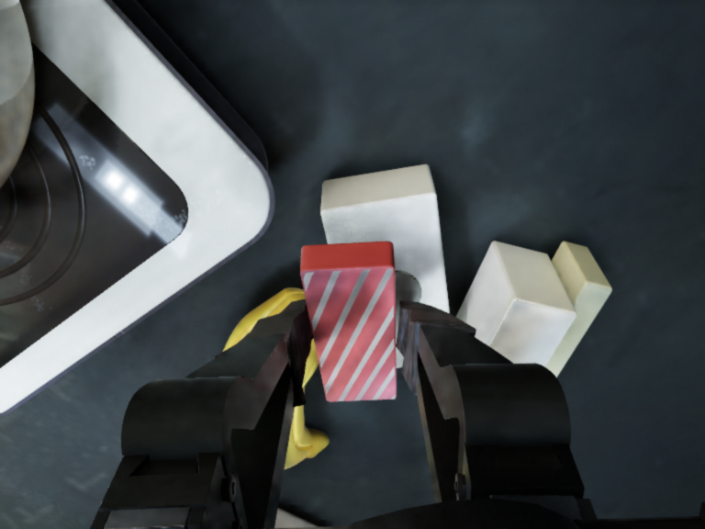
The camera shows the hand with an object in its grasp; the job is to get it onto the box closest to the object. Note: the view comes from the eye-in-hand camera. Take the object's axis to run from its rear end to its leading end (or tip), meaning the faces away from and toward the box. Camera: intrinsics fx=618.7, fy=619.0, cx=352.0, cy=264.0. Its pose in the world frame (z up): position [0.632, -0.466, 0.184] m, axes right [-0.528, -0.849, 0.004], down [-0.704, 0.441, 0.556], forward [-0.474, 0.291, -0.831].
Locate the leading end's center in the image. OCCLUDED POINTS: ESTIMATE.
(354, 320)

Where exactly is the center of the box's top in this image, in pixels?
(393, 295)

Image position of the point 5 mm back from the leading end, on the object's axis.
(355, 333)

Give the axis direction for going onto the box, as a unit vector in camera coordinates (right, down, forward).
[0.00, -0.56, 0.83]

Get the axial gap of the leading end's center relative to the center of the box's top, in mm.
12.5

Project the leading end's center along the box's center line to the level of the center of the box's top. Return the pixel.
(354, 296)

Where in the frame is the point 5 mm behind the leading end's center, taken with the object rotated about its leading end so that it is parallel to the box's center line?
(355, 330)

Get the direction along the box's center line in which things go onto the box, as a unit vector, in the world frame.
[0.00, 0.00, -1.00]

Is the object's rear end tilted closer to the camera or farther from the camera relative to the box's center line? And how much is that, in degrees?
17° farther

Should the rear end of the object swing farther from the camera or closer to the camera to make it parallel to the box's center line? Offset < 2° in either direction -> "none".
Closer

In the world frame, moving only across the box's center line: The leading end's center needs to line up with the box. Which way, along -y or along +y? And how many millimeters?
11.3 mm -y

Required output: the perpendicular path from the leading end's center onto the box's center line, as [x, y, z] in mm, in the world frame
[-6.5, -11.3, 0.0]

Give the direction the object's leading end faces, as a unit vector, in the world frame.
[0.26, -0.15, -0.95]
